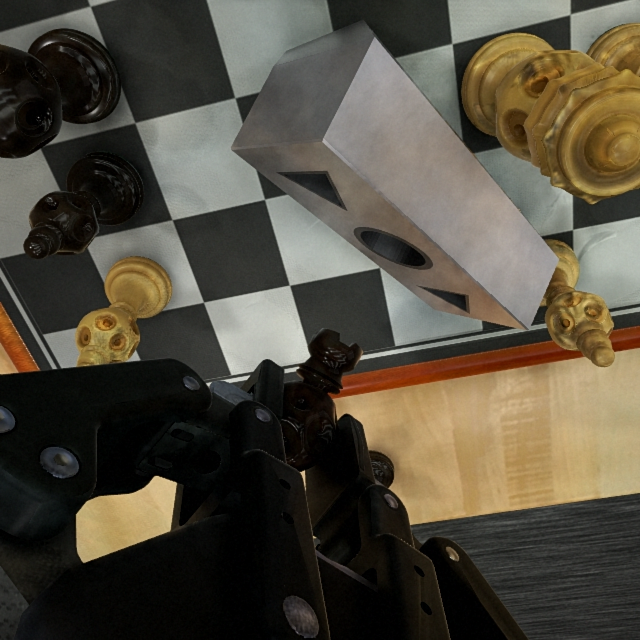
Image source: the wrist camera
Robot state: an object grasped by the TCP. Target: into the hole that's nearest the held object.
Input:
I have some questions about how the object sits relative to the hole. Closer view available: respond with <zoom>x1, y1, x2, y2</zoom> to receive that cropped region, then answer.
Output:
<zoom>140, 210, 490, 560</zoom>
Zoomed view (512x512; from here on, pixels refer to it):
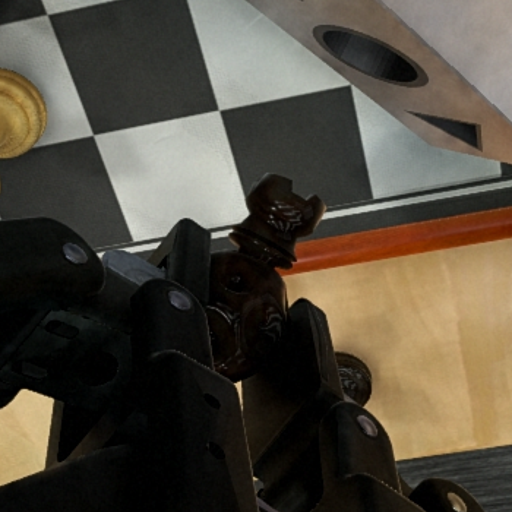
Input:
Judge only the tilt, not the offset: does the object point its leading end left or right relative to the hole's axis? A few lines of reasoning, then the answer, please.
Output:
Leading end at (292, 190)
30 mm back along its center line: (228, 315)
If it were straight, that would be at (232, 318)
The difference has a component of 3.9 px left
At about 4.82 px/mm, that's 3.9 / 4.82 = 0.8 mm
Its back end leans asin(0.8 / 30) = 2° that way, so its leading end points right
Answer: Right
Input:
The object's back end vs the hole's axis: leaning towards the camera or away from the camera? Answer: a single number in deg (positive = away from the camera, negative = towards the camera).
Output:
-9
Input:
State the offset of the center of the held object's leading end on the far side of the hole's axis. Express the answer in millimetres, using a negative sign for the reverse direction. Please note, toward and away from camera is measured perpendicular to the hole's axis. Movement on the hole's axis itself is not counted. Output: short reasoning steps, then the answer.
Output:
Leading end at (292, 190), hole at (369, 57)
Gap along the axis ≈ 32.2 mm
Pushed straight in, it lands at (355, 58)
Its miss has a component of 7.1 px away from the camera
Scale that way ≈ 1.34 px/mm
Offset = 7.1 / 1.34 = 5.3 mm
Answer: 5.3
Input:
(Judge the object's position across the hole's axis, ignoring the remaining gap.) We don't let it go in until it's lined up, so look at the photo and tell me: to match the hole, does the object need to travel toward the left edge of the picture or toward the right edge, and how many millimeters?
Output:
Toward the right edge, 2.6 mm
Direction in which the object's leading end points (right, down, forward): [0.45, -0.85, 0.28]
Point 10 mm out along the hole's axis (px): (349, 98)
